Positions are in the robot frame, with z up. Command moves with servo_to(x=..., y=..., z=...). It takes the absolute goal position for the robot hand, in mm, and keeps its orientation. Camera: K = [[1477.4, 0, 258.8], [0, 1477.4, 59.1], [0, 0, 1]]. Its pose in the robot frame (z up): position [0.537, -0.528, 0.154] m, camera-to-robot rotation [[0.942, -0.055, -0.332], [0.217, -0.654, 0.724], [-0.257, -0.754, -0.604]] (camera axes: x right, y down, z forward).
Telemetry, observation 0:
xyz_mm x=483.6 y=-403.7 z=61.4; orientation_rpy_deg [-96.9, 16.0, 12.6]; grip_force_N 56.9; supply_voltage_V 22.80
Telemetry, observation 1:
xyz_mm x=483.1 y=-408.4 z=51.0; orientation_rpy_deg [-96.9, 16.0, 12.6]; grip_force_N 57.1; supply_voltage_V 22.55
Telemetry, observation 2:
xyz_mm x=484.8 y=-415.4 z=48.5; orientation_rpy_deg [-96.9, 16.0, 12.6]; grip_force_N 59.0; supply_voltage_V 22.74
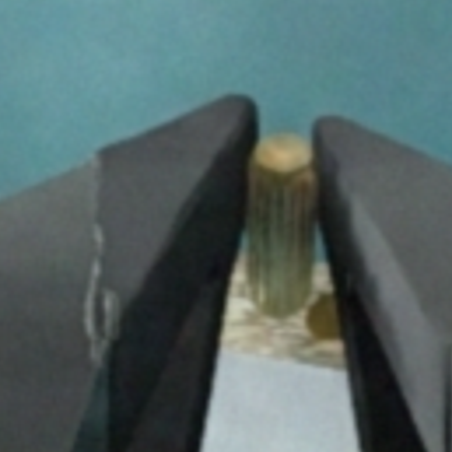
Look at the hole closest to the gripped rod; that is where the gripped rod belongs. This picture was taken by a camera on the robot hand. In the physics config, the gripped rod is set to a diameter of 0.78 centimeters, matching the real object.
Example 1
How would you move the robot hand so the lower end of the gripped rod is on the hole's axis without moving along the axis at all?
servo_to(x=490.0, y=-412.3, z=48.5)

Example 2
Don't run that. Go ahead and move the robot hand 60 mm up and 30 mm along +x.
servo_to(x=514.8, y=-415.4, z=108.5)

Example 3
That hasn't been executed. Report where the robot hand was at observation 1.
x=483.1 y=-408.4 z=51.0
